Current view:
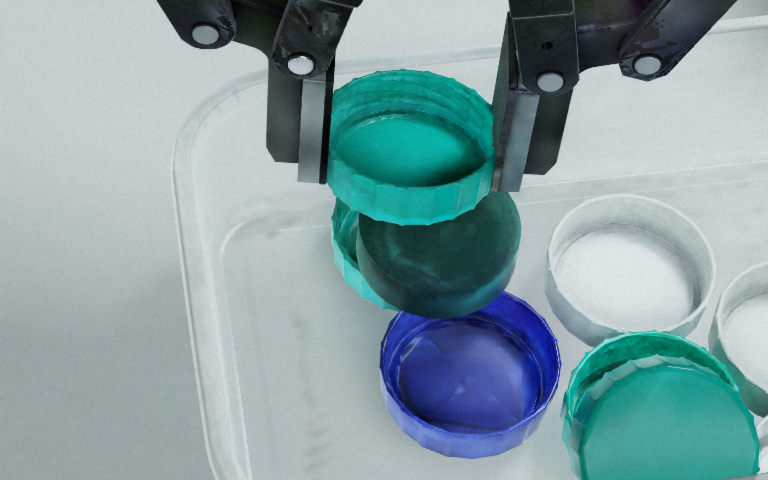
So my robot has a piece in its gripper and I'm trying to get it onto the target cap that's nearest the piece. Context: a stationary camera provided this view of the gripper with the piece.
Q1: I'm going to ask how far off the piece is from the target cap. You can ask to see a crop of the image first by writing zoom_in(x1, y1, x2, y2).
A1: zoom_in(190, 10, 580, 400)
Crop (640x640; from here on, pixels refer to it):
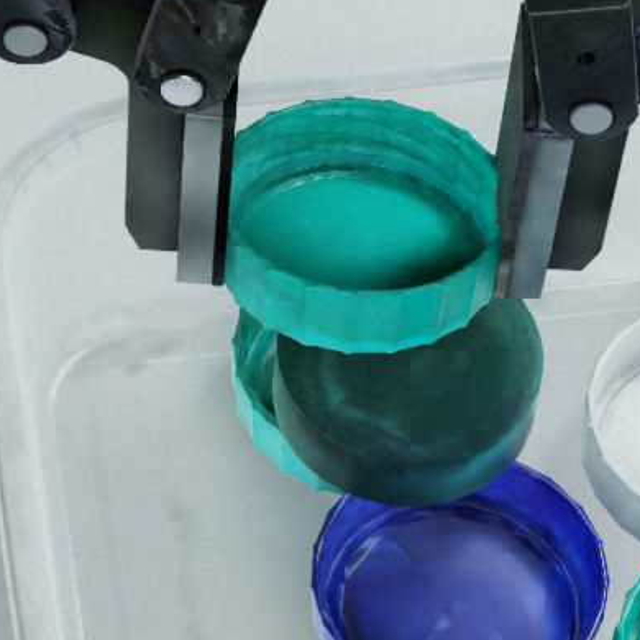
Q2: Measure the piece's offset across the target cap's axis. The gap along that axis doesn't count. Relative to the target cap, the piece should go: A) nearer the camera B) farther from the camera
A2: A
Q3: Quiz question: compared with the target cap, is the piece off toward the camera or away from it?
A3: Away from it
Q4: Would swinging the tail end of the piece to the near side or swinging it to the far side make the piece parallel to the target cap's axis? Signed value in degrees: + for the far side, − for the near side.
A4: -11
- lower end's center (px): (355, 257)
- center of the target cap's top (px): (410, 350)
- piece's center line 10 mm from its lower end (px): (361, 203)
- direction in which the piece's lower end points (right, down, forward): [-0.07, 0.70, 0.71]
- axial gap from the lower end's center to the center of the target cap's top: 13.3 mm
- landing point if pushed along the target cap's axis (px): (349, 313)
